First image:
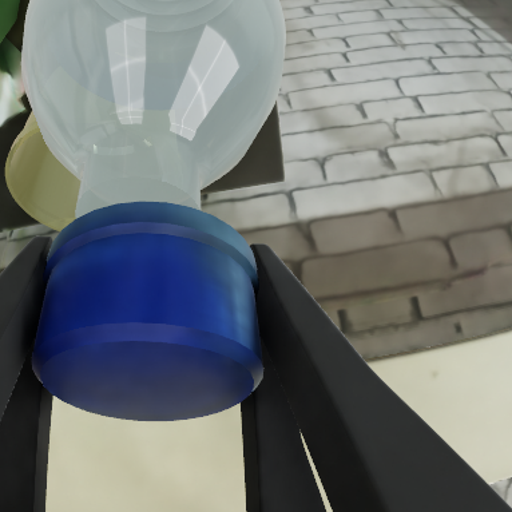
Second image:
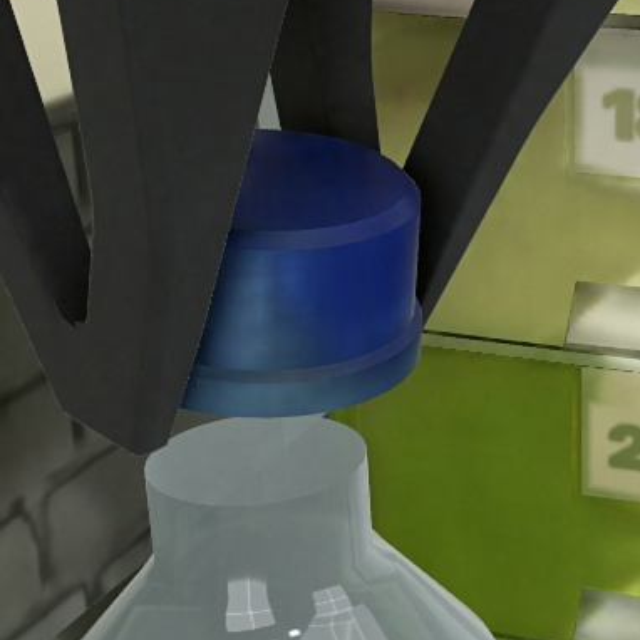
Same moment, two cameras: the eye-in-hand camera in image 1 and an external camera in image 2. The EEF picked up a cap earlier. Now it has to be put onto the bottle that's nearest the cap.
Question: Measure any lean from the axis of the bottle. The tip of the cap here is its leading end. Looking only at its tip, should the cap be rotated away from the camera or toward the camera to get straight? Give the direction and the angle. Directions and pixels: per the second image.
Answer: Toward the camera, 6°
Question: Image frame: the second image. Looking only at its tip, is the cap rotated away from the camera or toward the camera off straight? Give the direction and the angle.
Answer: Away from the camera, 6°
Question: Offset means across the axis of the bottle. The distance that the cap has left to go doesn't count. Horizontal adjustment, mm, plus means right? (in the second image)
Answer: -1.8 mm
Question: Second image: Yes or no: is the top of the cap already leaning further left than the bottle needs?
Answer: no
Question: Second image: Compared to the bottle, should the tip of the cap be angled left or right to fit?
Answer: Right.
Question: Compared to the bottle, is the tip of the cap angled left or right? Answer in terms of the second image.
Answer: Left.
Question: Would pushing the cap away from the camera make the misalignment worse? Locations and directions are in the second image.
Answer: No
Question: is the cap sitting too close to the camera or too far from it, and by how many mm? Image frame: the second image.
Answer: too close to the camera, 7.3 mm
